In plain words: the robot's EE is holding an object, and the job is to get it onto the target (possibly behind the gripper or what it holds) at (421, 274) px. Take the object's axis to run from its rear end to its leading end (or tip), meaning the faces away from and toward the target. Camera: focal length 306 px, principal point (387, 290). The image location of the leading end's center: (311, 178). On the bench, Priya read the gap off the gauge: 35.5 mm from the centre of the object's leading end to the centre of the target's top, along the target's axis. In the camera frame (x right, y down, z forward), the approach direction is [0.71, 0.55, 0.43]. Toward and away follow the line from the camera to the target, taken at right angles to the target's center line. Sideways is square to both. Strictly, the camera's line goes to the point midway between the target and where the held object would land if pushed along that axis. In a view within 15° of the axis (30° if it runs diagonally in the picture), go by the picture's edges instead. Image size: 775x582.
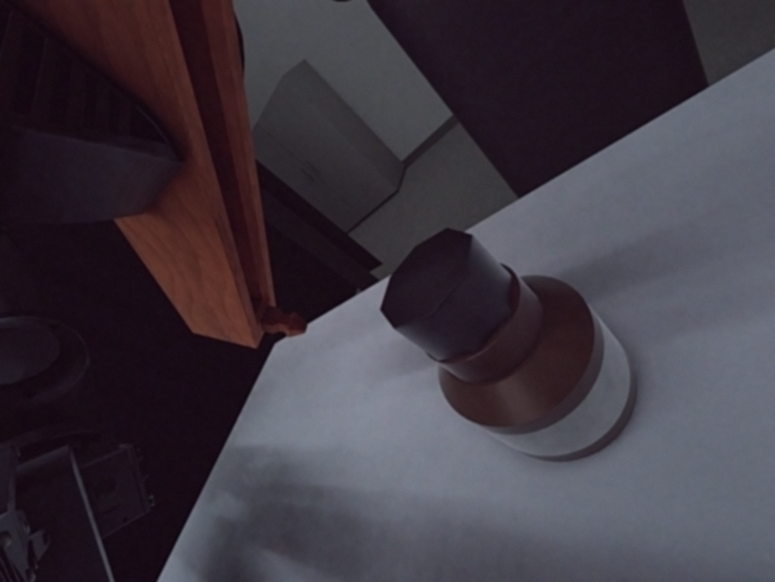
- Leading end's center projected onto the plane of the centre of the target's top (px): (426, 278)
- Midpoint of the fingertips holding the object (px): (192, 150)
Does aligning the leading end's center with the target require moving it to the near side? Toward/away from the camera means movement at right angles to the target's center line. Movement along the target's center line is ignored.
No
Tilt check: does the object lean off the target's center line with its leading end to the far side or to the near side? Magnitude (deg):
Near side, 16.5°
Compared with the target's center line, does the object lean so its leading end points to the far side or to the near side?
Near side
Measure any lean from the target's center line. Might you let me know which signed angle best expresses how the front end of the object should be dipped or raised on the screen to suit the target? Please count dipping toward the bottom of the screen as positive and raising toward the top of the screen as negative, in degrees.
+24.3°
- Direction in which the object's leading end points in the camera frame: [0.96, 0.27, 0.10]
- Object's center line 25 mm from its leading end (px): (184, 139)
